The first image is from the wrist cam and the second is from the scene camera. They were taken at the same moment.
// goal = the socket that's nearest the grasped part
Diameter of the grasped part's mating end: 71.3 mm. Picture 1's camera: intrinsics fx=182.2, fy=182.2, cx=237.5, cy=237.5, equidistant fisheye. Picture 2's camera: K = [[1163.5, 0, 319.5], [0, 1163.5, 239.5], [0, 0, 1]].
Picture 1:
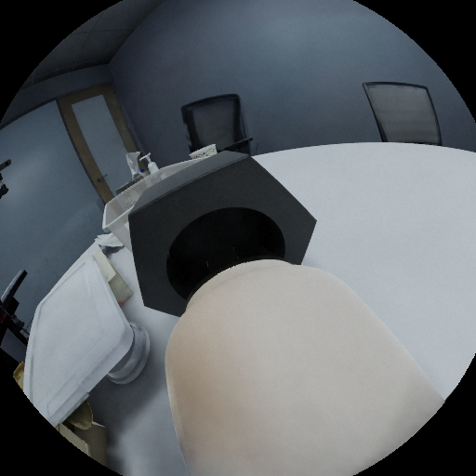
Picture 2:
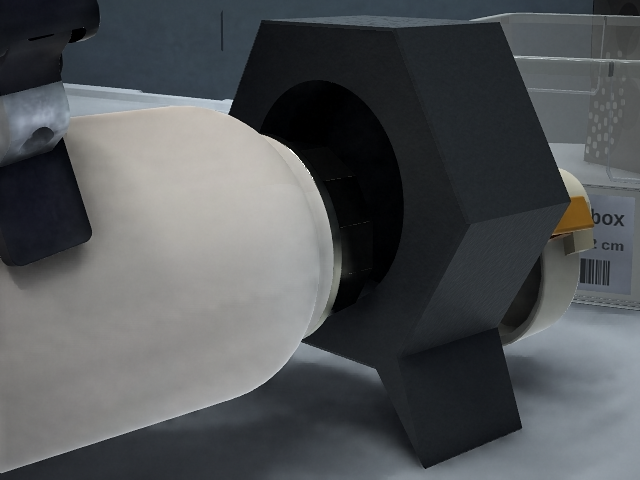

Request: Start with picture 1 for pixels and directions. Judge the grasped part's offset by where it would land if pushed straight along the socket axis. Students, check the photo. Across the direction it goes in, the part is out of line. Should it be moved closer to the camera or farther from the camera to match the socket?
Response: Closer
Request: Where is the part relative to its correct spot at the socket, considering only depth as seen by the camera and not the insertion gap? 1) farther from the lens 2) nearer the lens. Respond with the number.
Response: 1
